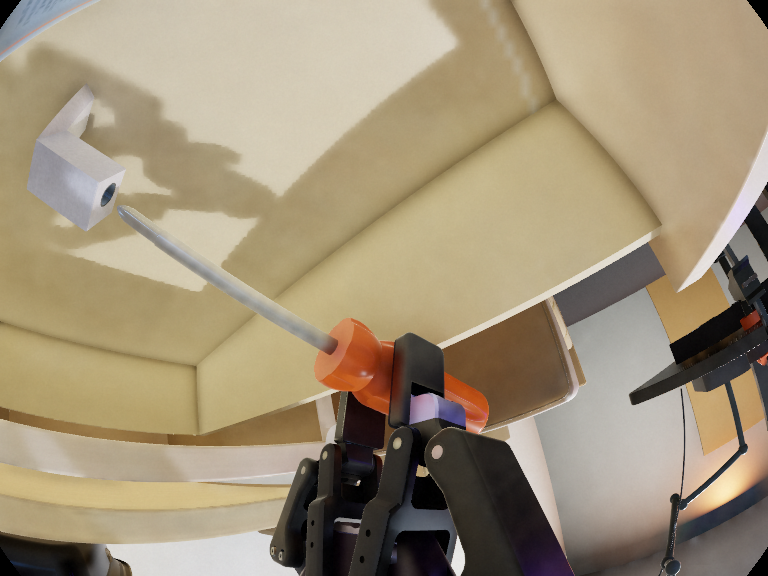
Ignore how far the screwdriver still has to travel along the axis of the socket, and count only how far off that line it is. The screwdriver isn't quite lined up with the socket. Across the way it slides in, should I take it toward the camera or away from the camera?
away
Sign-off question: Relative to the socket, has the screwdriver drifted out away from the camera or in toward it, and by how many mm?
In toward the camera, 2 mm
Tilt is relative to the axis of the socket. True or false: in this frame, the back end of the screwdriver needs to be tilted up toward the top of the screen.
True
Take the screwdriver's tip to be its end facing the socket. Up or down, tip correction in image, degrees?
Down 4°
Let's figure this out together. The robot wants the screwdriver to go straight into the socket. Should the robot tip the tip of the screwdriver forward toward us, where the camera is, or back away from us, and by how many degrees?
Forward toward us, 4 degrees.
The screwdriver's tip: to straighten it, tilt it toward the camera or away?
Toward, by 4°.
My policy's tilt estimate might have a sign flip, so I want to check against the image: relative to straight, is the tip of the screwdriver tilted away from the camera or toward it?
The tip is tilted away from the camera.
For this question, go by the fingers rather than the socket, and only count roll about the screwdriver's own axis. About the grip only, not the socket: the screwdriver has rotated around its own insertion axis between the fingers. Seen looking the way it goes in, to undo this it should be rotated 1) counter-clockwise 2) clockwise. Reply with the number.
1
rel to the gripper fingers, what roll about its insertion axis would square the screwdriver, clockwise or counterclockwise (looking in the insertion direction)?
counterclockwise
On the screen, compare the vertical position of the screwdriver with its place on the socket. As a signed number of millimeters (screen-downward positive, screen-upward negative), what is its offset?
+2 mm
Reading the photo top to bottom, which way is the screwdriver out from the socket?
Toward the bottom
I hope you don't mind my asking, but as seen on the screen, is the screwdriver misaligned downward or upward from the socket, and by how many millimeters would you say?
Downward, 2 mm
